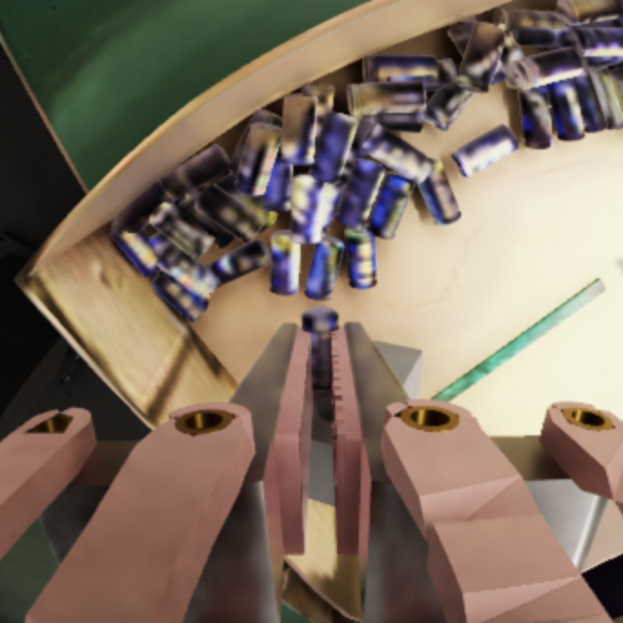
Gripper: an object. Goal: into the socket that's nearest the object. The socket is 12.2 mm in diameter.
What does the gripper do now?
Swing the object's tail end 9° closer to the camera, pivoting on its leading end. Move the object 4.0 mm right. Then push it straight in.
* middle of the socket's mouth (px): (340, 407)
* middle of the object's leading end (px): (322, 384)
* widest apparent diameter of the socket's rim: 49 px
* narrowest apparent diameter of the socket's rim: 30 px
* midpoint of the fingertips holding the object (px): (321, 367)
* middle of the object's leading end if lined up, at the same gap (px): (339, 383)
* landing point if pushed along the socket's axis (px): (324, 408)
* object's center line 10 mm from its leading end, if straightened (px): (319, 348)
